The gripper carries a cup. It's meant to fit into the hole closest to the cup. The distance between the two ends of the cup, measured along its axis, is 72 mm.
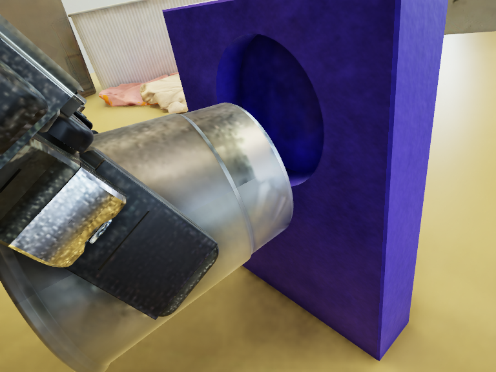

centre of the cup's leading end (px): (253, 167)
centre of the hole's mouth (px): (263, 117)
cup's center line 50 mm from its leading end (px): (120, 237)
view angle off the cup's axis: 68°
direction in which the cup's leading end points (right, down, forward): [0.83, -0.45, 0.34]
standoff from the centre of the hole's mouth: 7 mm
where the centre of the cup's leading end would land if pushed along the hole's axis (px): (267, 159)
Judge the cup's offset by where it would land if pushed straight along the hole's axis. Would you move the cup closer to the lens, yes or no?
Yes
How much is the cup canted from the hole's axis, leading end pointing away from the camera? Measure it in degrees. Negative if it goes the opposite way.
-11
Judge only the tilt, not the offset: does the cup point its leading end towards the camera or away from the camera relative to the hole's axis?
towards
